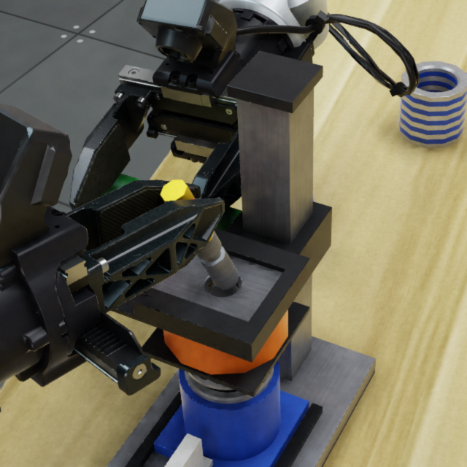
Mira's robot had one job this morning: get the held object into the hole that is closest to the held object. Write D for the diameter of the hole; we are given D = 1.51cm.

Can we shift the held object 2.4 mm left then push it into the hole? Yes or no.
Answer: No. Tilt the held object's top 17 degrees right and 9 degrees away from the camera, pivoting on its leading end. Then make that move, and guide it straight in.
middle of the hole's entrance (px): (222, 283)
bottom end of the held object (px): (227, 280)
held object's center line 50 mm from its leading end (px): (187, 213)
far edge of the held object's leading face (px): (226, 271)
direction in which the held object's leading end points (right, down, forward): [0.33, 0.59, 0.73]
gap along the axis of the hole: 2.3 mm
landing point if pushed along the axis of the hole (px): (228, 284)
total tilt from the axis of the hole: 20 degrees
